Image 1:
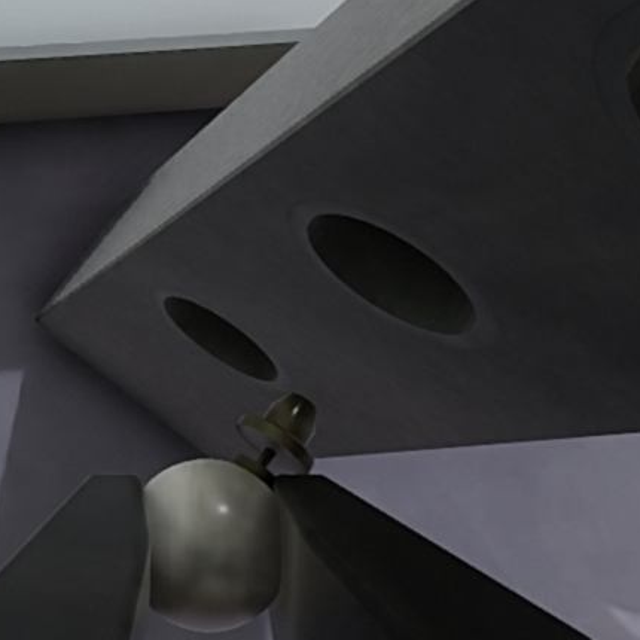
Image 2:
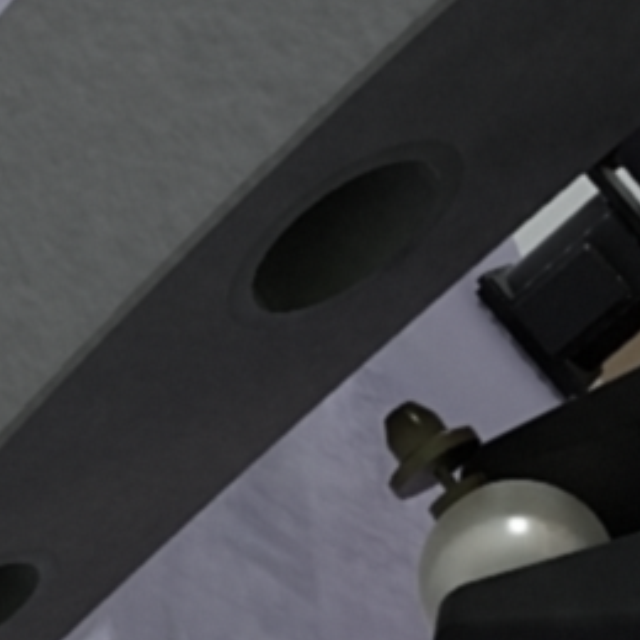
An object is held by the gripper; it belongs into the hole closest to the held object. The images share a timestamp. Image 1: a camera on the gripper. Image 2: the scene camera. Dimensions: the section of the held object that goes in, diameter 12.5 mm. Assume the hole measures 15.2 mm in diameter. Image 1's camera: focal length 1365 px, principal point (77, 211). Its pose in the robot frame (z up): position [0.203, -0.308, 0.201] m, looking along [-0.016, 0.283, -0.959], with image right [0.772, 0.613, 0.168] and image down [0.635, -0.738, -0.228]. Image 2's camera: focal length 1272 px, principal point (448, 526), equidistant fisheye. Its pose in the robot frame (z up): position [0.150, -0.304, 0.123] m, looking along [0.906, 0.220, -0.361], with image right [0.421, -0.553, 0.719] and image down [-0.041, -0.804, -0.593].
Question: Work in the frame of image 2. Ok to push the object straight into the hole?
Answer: No. Shift the object 0.41 cm right and 0.24 cm to the near side. Then slide it straight in.
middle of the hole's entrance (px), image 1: (389, 275)
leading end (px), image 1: (305, 400)
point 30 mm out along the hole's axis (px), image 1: (176, 594)
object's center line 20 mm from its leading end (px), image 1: (163, 609)
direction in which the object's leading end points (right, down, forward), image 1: [0.59, -0.76, 0.28]
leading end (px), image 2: (397, 409)
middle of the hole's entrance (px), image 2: (348, 239)
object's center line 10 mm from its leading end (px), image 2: (482, 530)
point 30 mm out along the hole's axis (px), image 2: (615, 603)
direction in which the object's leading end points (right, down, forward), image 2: [-0.56, -0.80, 0.19]
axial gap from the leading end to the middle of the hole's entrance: 1.10 cm
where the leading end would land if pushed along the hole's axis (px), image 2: (308, 285)
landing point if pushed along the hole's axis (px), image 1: (377, 293)
